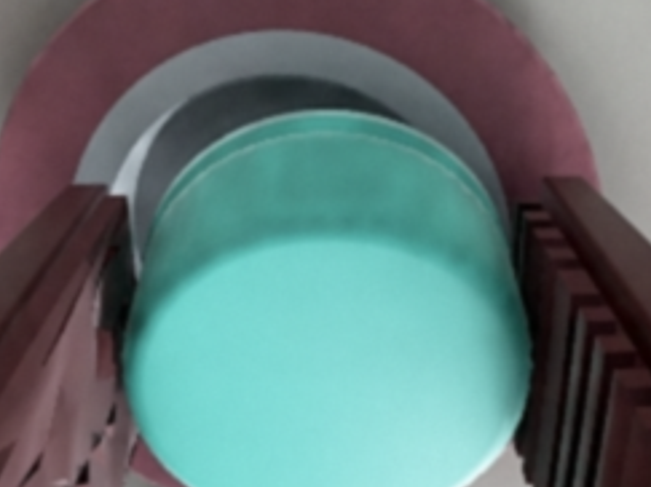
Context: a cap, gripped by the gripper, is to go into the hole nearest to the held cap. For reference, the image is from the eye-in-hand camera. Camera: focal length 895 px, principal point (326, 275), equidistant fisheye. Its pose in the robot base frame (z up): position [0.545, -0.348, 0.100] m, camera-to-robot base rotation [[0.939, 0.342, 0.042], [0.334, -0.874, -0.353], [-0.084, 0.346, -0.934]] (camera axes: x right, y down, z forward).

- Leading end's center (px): (326, 277)
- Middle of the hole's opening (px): (282, 260)
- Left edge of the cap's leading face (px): (148, 236)
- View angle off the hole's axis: 20.8°
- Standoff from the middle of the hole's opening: 4 mm
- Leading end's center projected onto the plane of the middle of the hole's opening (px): (330, 261)

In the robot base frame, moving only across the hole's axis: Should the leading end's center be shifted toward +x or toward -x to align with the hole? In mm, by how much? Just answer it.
-x, 4 mm

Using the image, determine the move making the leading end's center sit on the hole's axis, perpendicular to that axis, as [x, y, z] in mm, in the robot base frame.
[-4.3, -1.5, 0.0]

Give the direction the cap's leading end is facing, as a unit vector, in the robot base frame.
[-0.16, 0.18, -0.97]

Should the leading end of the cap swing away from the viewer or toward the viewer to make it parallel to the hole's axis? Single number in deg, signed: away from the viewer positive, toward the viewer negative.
+10.8

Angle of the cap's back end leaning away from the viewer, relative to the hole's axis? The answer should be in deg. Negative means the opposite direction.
+10.8

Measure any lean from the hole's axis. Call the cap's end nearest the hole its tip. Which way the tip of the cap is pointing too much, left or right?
It points too much to the left.

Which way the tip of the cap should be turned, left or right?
It should be turned to the right.
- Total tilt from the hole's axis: 13.8°
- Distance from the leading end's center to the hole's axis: 5 mm
